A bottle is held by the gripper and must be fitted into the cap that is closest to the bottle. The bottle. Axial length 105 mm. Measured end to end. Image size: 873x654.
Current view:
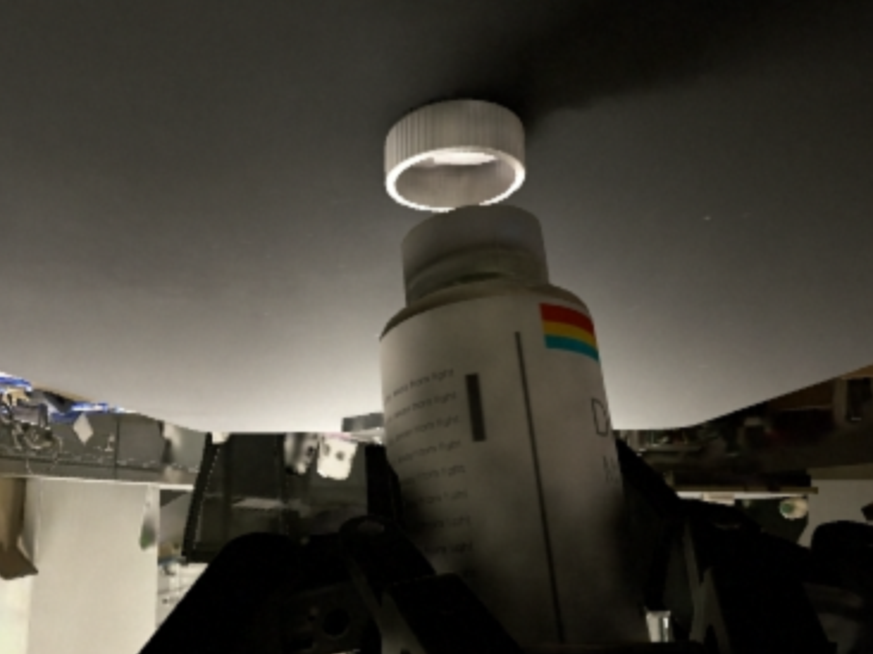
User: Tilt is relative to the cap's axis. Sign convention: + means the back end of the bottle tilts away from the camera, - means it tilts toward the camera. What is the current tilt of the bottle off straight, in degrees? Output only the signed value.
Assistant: -7.7
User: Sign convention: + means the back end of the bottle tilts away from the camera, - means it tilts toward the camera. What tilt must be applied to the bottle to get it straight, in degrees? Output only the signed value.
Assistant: +7.7
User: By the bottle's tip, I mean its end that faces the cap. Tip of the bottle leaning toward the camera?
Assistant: No
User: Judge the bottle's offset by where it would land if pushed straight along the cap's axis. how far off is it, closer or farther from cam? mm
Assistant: closer, 21.4 mm
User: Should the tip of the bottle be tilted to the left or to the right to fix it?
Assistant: The tip should be tilted to the right.
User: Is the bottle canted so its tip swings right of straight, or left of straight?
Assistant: Left
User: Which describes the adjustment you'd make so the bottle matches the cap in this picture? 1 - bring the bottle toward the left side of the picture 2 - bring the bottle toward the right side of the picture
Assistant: 1
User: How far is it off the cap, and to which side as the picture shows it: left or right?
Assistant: 3.9 mm to the right
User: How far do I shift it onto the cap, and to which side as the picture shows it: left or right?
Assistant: 3.9 mm to the left
